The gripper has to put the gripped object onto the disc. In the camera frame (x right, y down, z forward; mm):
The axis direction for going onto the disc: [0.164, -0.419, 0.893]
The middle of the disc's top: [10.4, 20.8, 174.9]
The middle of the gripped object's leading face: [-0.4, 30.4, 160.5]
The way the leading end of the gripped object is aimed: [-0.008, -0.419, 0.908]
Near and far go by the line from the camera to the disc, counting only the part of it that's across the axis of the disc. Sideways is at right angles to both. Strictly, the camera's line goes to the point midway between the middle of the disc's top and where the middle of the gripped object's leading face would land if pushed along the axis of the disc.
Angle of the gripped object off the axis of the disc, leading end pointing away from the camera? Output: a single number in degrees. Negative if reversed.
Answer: 2
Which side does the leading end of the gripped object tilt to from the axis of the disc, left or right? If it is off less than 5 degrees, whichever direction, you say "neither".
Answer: Left
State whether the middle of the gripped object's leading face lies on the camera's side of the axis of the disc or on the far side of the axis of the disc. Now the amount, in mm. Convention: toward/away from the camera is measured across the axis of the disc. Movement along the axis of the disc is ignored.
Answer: 4.0 mm to the far side
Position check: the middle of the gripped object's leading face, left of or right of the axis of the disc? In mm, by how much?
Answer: 7.3 mm left
